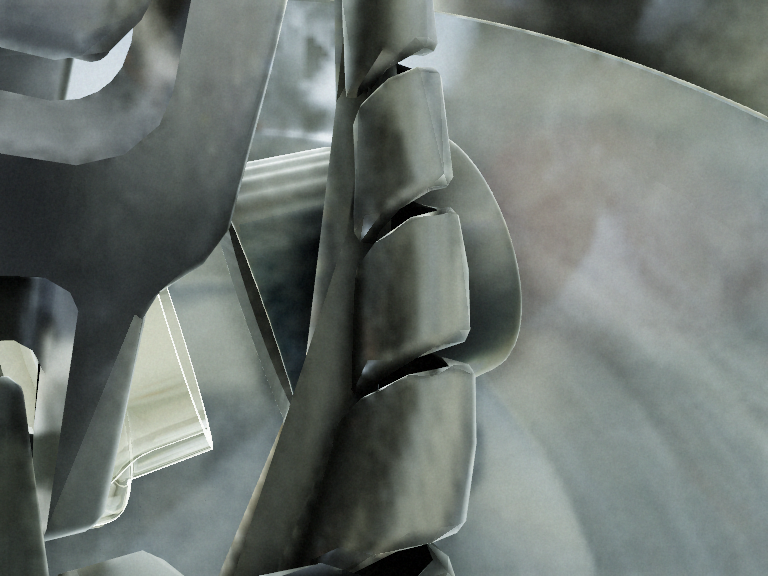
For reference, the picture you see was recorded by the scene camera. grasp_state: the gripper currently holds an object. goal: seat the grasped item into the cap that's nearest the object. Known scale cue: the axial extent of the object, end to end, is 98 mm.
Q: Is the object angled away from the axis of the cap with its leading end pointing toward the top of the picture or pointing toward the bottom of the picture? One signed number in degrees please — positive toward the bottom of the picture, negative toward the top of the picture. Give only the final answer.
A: 2
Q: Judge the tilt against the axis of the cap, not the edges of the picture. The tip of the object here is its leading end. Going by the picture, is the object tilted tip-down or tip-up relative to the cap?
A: tip-down
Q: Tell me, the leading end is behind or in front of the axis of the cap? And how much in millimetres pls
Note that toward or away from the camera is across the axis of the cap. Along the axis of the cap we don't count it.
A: in front, 2 mm
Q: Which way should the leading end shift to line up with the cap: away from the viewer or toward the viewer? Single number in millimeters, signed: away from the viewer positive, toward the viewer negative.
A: 2
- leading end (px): (177, 332)
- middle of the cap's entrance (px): (254, 319)
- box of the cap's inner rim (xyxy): [211, 192, 301, 444]
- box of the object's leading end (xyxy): [139, 216, 212, 449]
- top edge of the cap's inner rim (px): (211, 194)
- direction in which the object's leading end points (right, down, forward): [0.91, -0.28, 0.31]
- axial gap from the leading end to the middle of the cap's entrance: 11 mm
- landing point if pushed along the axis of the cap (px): (251, 307)
